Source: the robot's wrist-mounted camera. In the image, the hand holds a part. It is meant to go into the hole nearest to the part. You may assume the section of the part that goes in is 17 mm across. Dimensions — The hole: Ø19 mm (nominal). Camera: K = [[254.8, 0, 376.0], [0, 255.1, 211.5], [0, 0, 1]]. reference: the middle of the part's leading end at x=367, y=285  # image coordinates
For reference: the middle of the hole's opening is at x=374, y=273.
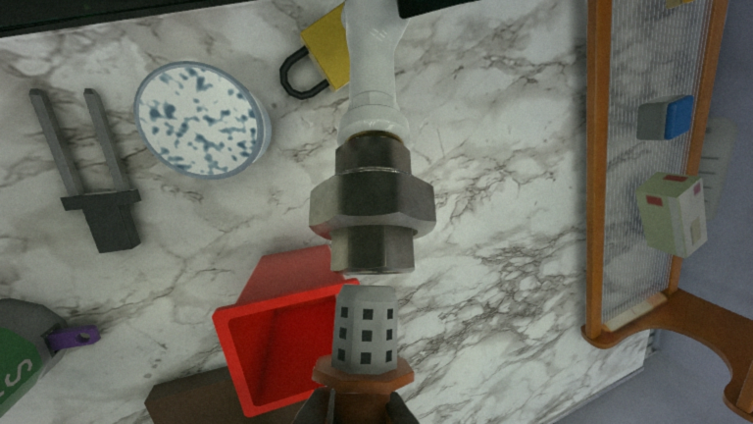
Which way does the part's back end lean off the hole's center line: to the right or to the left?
Left
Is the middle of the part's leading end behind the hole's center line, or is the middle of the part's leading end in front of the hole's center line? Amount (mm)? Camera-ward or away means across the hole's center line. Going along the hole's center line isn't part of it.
Can't tell exactly from this view: probably between 10 mm in front and 16 mm behind. A closer look or another angle would help.
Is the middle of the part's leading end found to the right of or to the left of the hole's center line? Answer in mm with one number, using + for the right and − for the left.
-2
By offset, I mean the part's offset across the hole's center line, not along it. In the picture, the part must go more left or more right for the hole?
More right
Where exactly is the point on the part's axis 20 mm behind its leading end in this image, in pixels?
x=363, y=361
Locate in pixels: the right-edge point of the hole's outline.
x=403, y=272
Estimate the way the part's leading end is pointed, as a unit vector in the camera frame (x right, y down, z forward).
[0.04, -0.96, 0.27]
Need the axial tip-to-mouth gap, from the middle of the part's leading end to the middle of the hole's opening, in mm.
4
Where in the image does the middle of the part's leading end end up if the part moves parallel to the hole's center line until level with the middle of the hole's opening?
x=367, y=272
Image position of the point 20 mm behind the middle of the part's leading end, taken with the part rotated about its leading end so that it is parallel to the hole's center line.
x=368, y=361
